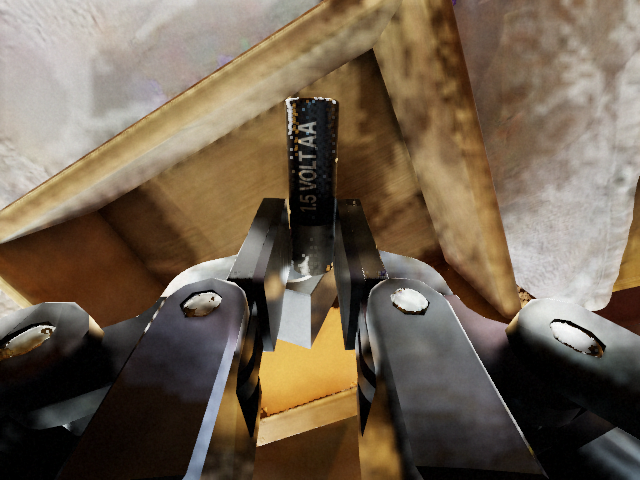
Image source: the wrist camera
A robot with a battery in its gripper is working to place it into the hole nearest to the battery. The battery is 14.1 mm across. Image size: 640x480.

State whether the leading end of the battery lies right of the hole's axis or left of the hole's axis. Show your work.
Leading end at (312, 268), hole at (292, 267)
Gap along the axis ≈ 2.4 mm
Pushed straight in, it lands at (312, 274)
Its miss has a component of 20.4 px right
Scale that way ≈ 2.84 px/mm
Offset = 20.4 / 2.84 = 7.2 mm
So: right
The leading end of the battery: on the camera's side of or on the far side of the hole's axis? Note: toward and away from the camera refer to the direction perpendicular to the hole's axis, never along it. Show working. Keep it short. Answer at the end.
Leading end at (312, 268), hole at (292, 267)
Gap along the axis ≈ 2.4 mm
Pushed straight in, it lands at (312, 274)
Its miss has a component of 7.2 px towards the camera
Scale that way ≈ 1.55 px/mm
Offset = 7.2 / 1.55 = 4.6 mm
So: camera's side
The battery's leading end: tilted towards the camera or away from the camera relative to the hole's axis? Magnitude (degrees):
1° towards
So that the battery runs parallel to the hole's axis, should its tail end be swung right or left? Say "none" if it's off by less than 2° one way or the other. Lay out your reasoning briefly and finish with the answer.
Leading end at (312, 268)
50 mm back along its center line: (312, 101)
If it were straight, that would be at (313, 101)
The difference has a component of 1.4 px left
At about 3.91 px/mm, that's 1.4 / 3.91 = 0.4 mm
Its tail end leans asin(0.4 / 50) = 0° that way
So: none
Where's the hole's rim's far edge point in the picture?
(292, 257)
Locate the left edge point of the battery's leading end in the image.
(292, 269)
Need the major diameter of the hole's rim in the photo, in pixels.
41
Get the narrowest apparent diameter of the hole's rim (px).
22
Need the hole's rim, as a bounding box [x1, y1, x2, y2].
[271, 257, 312, 279]
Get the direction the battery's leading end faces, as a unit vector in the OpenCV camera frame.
[-0.01, 0.91, 0.42]
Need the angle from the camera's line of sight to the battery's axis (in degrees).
59
